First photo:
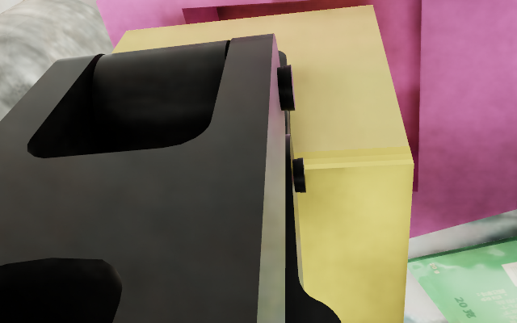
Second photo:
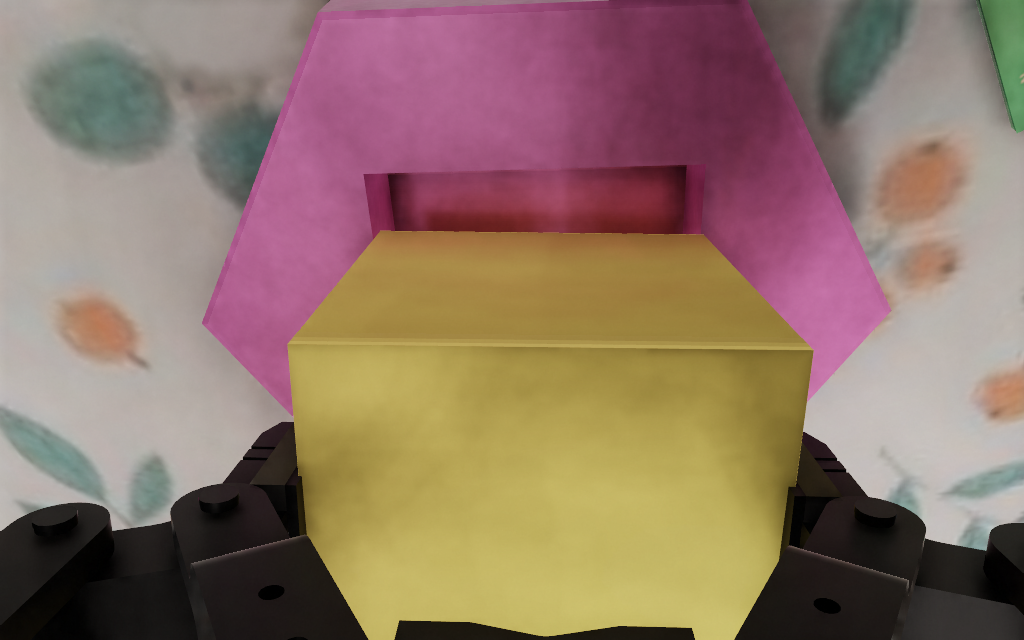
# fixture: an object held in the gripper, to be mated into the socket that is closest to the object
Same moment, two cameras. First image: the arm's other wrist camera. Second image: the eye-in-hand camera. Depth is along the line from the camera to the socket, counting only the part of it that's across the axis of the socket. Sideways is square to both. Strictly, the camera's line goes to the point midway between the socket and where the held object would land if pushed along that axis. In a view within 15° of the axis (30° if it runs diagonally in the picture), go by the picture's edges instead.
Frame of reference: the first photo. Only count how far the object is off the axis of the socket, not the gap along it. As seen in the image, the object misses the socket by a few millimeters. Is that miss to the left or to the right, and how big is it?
To the left, 10.8 mm
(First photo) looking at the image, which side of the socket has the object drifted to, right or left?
left
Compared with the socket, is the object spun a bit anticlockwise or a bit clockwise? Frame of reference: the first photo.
clockwise
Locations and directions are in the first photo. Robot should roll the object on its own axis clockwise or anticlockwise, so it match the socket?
anticlockwise
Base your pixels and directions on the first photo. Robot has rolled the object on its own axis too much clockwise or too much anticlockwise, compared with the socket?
clockwise
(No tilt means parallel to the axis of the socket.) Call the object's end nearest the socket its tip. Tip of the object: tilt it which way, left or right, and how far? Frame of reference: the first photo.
12° to the right
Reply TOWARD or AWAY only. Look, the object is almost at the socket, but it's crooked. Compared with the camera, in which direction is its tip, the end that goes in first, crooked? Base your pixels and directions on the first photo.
AWAY
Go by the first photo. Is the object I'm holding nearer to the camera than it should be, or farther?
It's farther than it should be.
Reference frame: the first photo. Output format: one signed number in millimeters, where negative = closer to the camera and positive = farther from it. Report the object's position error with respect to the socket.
6.6
